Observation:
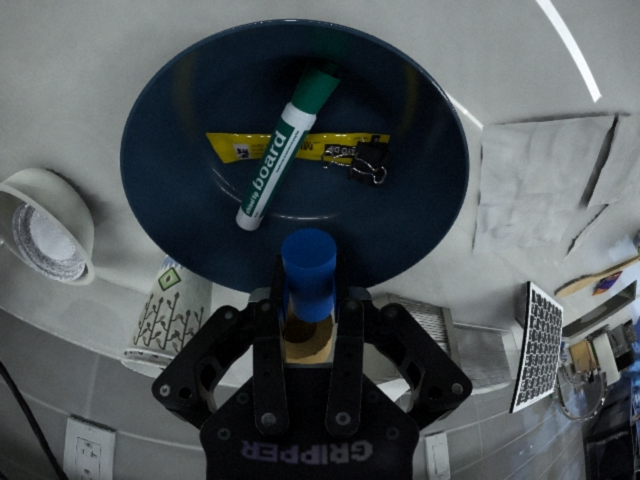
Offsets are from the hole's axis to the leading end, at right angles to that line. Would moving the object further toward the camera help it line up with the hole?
Yes
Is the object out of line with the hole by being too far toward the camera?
No
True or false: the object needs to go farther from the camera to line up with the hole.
False
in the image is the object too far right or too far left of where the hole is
too far right
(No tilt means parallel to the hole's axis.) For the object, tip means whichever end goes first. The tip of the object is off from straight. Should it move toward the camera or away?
away
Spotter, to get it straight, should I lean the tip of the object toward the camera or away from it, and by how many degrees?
Away from the camera, 4°
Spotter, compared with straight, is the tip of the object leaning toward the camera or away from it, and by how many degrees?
Toward the camera, 4°
